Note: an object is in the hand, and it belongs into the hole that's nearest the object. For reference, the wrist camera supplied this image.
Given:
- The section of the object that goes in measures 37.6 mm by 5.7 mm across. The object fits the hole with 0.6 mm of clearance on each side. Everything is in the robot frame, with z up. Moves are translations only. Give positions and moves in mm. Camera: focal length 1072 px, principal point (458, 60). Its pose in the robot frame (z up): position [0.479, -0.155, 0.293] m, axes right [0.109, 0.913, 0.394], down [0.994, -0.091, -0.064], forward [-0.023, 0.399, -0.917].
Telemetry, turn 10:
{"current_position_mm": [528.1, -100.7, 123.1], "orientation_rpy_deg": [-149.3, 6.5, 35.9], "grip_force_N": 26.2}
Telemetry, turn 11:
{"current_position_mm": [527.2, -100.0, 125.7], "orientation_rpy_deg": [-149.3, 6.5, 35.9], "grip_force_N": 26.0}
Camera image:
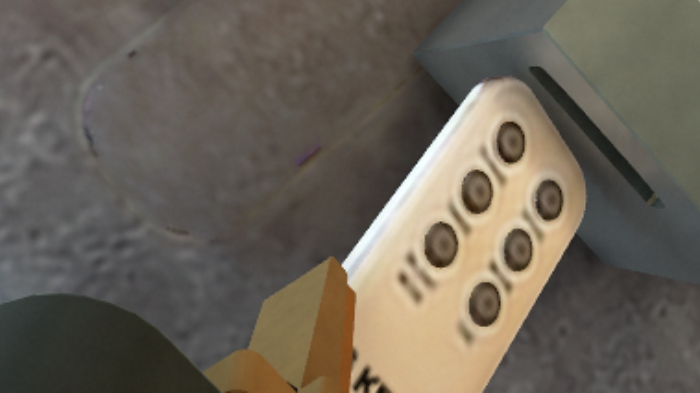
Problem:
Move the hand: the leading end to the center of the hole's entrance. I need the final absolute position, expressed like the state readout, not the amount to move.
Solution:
[530.0, -95.6, 137.2]

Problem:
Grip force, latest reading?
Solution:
26.0 N
